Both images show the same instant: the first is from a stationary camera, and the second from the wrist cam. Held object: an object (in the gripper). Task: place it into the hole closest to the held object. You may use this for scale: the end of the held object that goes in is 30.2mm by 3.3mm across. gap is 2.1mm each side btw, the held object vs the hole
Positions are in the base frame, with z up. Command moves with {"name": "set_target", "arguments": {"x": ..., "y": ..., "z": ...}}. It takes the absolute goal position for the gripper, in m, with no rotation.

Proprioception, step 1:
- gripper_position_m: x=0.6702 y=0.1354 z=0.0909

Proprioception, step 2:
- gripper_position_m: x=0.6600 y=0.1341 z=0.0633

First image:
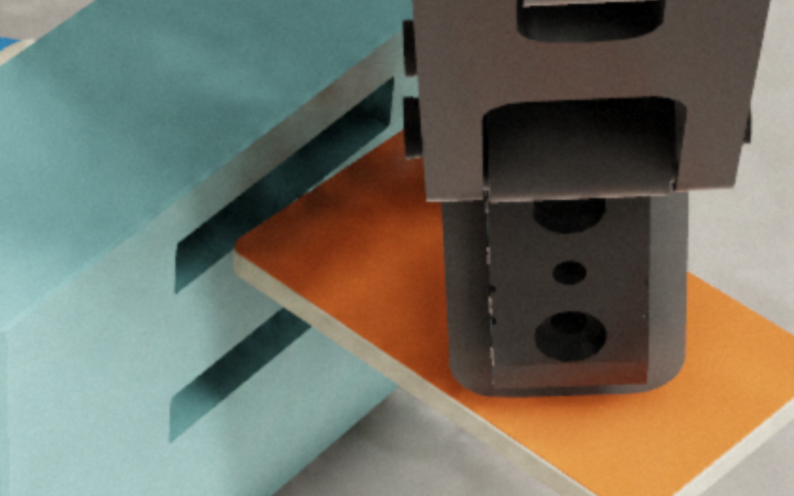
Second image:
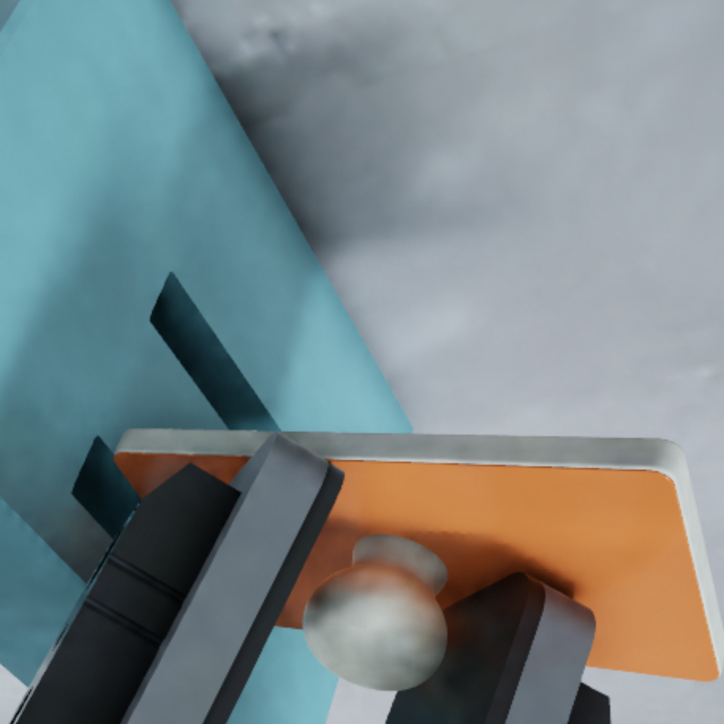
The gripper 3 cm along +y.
{"name": "set_target", "arguments": {"x": 0.6600, "y": 0.1641, "z": 0.0633}}
